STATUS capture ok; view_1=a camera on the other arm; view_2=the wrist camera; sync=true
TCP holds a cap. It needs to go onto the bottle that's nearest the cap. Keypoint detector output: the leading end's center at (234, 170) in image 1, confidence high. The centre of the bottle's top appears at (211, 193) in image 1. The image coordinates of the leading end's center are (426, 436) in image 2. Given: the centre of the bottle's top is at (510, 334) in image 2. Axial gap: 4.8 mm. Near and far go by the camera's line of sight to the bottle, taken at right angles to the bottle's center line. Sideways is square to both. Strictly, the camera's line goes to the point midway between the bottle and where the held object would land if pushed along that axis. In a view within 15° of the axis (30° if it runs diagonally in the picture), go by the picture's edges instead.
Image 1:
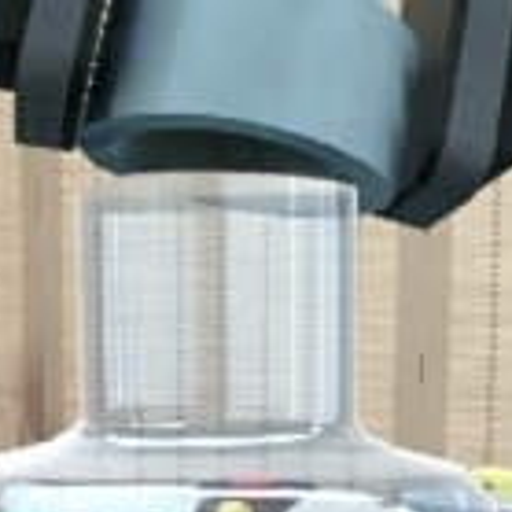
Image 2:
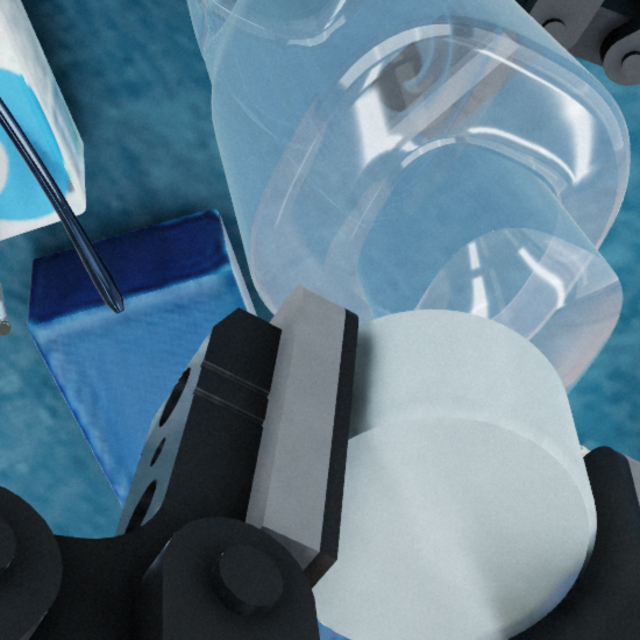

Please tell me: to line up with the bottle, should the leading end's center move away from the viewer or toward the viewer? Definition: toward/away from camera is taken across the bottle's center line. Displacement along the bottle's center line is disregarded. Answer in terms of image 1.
Toward
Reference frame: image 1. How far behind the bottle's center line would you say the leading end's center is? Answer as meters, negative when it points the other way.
0.015
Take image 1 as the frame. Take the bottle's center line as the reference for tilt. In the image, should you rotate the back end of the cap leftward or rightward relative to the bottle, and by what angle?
Leftward, 11°
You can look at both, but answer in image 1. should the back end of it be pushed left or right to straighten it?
left
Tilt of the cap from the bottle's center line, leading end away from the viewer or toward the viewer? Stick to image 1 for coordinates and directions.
Toward
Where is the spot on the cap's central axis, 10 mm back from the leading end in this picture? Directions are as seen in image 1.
(252, 88)
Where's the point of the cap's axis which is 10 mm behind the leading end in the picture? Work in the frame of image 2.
(429, 492)
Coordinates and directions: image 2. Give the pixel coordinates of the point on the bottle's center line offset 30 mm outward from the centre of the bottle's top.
(613, 506)
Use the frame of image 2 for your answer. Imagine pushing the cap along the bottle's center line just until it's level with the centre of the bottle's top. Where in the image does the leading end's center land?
(415, 411)
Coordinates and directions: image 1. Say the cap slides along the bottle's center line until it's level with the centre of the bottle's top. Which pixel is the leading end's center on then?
(234, 213)
